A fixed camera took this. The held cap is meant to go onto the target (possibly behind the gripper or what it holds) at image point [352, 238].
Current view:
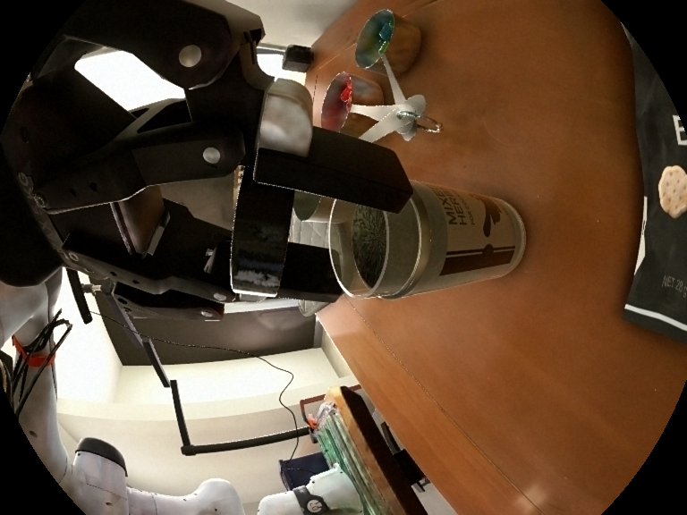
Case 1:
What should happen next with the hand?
Swing the held cap's rear end 9° down in the image and 8° toward the camera, pivoting on its leading end. Shift the held cap 5.2 mm down in the image and 2.3 mm toward the camera. Then guide it straight on.
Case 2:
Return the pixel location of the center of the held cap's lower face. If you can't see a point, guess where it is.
(282, 222)
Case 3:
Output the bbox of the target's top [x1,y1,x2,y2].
[328, 177, 388, 299]
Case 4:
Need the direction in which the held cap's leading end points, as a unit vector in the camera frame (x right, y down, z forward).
[0.94, 0.11, 0.33]
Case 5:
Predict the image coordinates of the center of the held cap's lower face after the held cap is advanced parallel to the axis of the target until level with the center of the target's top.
(349, 222)
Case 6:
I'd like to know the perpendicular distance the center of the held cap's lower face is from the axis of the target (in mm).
5.7
